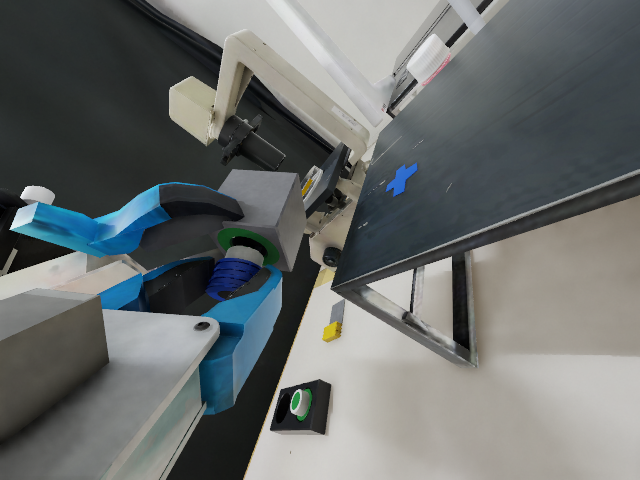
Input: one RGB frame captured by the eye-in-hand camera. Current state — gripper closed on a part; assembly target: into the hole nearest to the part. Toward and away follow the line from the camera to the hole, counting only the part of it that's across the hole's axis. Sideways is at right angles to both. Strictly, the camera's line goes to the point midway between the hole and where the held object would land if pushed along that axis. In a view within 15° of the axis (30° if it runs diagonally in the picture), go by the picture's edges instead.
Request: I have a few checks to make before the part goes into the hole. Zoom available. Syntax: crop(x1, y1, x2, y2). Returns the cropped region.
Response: crop(190, 190, 290, 290)
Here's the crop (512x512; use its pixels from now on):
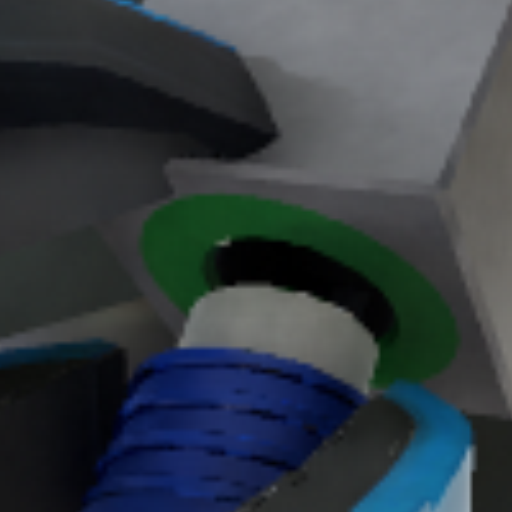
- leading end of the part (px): [287, 332]
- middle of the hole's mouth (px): [301, 299]
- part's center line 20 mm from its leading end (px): [255, 435]
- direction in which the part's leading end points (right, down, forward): [0.08, -0.82, 0.57]
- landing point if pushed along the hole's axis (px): [302, 299]
